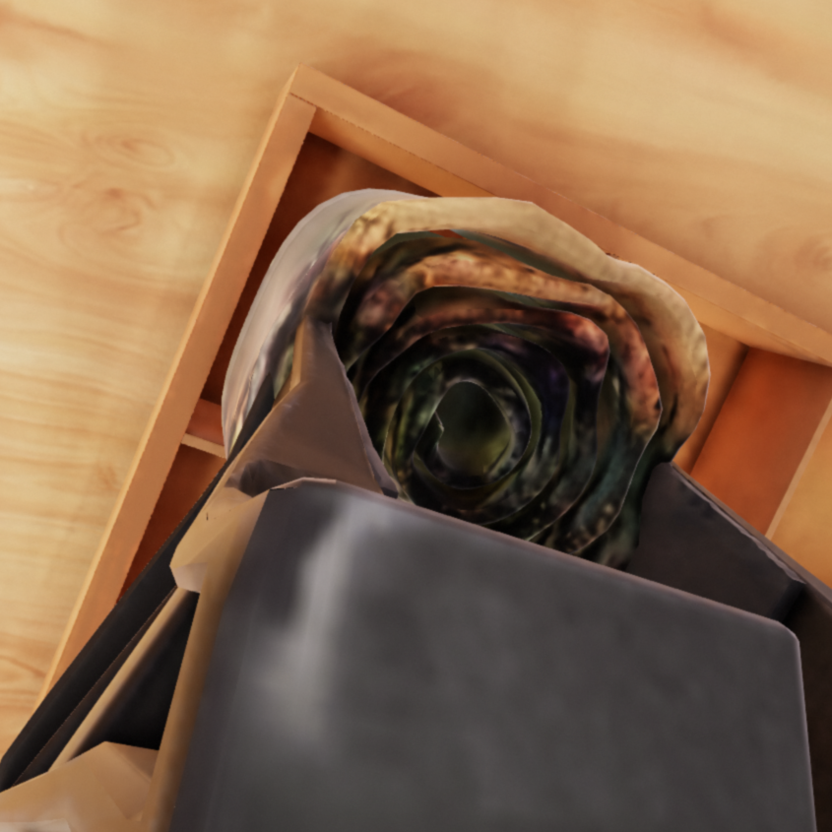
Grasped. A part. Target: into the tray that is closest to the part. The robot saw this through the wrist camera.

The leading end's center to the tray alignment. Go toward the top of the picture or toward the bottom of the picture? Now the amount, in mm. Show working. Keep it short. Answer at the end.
Leading end at x=404, y=373, tray at x=407, y=339
Gap along the axis ≈ 4.3 mm
Pushed straight in, it lands at x=400, y=370
Its miss has a component of 30.6 px toward the bottom of the picture
Scale that way ≈ 4.02 px/mm
Offset = 30.6 / 4.02 = 7.6 mm
Final answer: 7.6 mm up

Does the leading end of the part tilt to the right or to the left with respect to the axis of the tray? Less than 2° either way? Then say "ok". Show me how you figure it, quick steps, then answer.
Leading end at x=404, y=373
50 mm back along its center line: x=466, y=439
If it were straight, that would be at x=466, y=423
The difference has a component of 0.5 px to the right
At about 5.18 px/mm, that's 0.5 / 5.18 = 0.1 mm
Its rear end leans asin(0.1 / 50) = 0° that way
Final answer: ok

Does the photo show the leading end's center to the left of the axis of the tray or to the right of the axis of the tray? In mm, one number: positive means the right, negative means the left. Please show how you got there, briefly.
Leading end at x=404, y=373, tray at x=407, y=339
Gap along the axis ≈ 4.3 mm
Pushed straight in, it lands at x=400, y=370
Its miss has a component of 6.9 px to the left
Scale that way ≈ 3.97 px/mm
Offset = 6.9 / 3.97 = 1.7 mm
Final answer: -1.7

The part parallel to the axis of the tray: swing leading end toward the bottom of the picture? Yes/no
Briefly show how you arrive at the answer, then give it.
Leading end at x=404, y=373
50 mm back along its center line: x=466, y=439
If it were straight, that would be at x=466, y=423
The difference has a component of 16.2 px toward the bottom of the picture
At about 5.22 px/mm, that's 16.2 / 5.22 = 3.1 mm
Its rear end leans asin(3.1 / 50) = 4° that way, so its leading end points toward the top of the picture
Final answer: yes

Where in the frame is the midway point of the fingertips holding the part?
x=515, y=383

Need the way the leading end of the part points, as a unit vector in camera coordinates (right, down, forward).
[-0.26, -0.27, 0.93]
